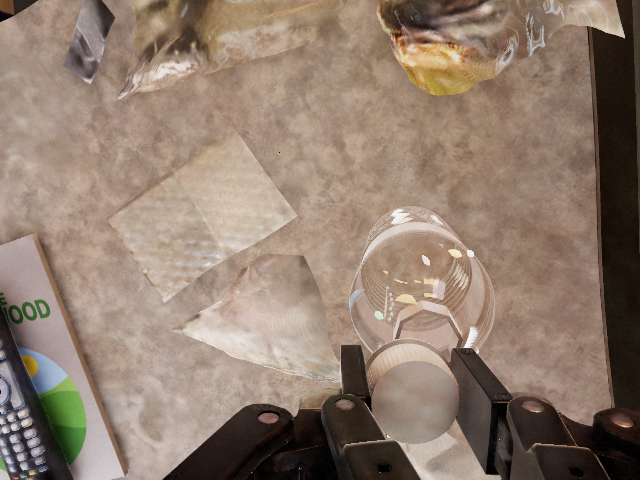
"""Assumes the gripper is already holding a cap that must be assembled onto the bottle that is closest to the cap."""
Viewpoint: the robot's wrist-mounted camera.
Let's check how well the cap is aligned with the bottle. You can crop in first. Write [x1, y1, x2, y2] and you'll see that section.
[330, 280, 510, 460]
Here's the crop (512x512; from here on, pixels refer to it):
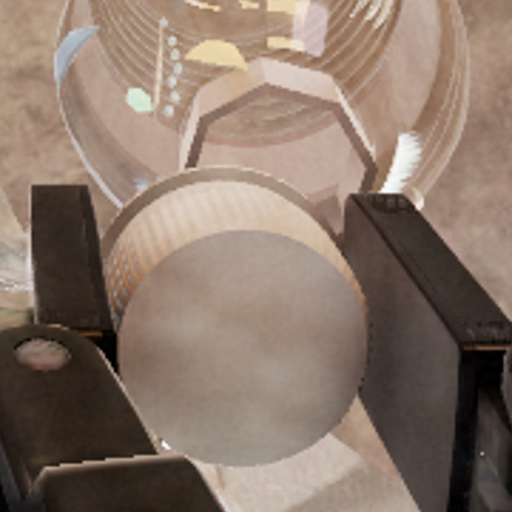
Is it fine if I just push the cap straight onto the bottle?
Not yet. Tilt the cap's tail end 8.7° left, pivoting on its leading end. Shift the cap 9 mm right and 8 mm closer to the camera. Then guide it straight on.
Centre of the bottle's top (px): (277, 176)
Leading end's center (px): (217, 289)
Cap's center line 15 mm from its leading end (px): (241, 347)
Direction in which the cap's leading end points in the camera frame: [0.00, -0.12, 0.99]
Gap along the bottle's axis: 14 mm
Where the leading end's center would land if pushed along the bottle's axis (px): (214, 242)
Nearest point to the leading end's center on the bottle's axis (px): (285, 219)
